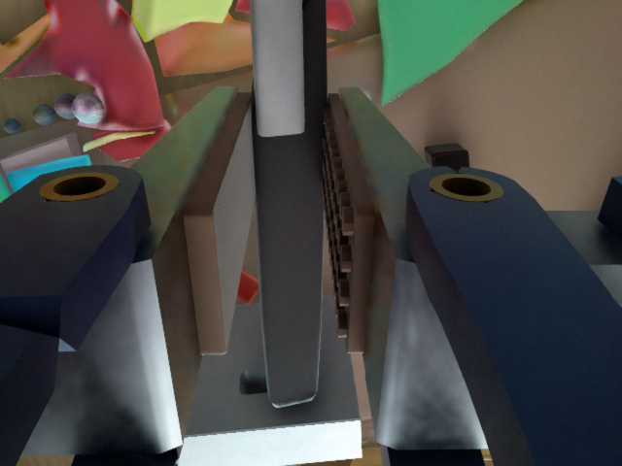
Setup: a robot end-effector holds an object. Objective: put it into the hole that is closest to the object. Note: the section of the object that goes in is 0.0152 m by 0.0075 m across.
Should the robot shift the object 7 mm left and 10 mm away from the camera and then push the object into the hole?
Not yet. Tilt the object's back end 5.3° left, pivoting on its leading end. Turn it 10.5° clockwise, as seen from its back end. Then make that move, and slide it straight in.
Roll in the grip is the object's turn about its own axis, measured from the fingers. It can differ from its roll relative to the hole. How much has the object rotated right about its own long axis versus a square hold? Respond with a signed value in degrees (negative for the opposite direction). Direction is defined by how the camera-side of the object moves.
12.5
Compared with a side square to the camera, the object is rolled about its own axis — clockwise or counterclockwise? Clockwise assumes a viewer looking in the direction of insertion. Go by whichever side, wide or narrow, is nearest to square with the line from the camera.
Counterclockwise
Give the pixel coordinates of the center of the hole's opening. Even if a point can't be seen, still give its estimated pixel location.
(265, 380)
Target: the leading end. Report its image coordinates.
(292, 395)
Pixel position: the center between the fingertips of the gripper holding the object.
(288, 144)
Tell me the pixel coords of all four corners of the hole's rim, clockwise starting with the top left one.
(240, 371), (290, 366), (291, 390), (238, 395)
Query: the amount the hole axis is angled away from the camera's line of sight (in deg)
37.0°
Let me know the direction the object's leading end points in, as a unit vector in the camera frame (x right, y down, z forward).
[-0.02, 0.79, 0.62]
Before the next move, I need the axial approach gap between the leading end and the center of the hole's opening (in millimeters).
3 mm
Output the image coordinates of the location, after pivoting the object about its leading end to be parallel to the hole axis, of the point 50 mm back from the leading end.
(271, 278)
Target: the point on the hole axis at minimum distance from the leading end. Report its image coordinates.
(264, 375)
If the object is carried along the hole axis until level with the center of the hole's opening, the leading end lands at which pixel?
(293, 401)
